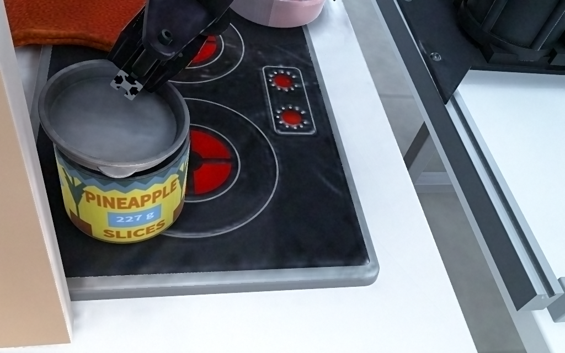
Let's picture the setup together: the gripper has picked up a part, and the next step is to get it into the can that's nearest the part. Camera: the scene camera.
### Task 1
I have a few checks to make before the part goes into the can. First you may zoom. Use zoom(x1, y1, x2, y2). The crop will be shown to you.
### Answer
zoom(0, 0, 310, 310)
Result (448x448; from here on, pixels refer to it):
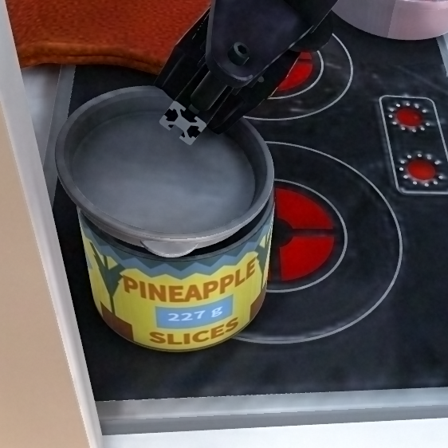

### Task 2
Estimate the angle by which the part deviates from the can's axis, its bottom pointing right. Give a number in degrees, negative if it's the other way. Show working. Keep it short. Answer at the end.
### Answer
Bottom at (166, 178)
10 mm back along its center line: (169, 156)
If it were straight, that would be at (165, 155)
The difference has a component of 4.0 px right
At about 3.4 px/mm, that's 4.0 / 3.4 = 1.2 mm
Its tail end leans asin(1.2 / 10) = 7° that way, so its bottom points left
=> -7

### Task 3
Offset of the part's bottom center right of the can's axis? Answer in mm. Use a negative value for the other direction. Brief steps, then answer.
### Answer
Bottom at (166, 178), can at (178, 186)
Gap along the axis ≈ 7.2 mm
Pushed straight in, it lands at (167, 193)
Its miss has a component of 11.1 px left
Scale that way ≈ 3.2 px/mm
Offset = 11.1 / 3.2 = 3.5 mm
=> -3.5

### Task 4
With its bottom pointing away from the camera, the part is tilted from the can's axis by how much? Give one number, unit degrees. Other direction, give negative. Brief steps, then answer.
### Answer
If it were straight, the part would be seen about 44° from end-on
It's seen about 43° from end-on
Its tail end leans 44 - 43 = 1° towards the camera, so its bottom points away from the camera
=> 1

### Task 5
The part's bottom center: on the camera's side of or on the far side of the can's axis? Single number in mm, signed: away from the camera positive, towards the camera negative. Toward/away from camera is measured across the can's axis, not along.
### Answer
-3.2

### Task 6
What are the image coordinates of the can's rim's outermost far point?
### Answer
(175, 125)

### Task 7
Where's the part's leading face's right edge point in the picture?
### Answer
(258, 184)

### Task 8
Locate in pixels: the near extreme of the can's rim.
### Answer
(182, 257)

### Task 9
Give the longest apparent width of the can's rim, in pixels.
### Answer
188 px

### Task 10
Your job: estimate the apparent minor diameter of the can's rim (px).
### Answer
131 px

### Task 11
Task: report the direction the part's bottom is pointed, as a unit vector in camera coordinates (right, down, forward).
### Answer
[-0.32, 0.60, 0.73]

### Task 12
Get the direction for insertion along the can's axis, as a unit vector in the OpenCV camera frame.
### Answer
[-0.20, 0.63, 0.75]

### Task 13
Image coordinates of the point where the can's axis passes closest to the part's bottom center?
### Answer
(177, 171)
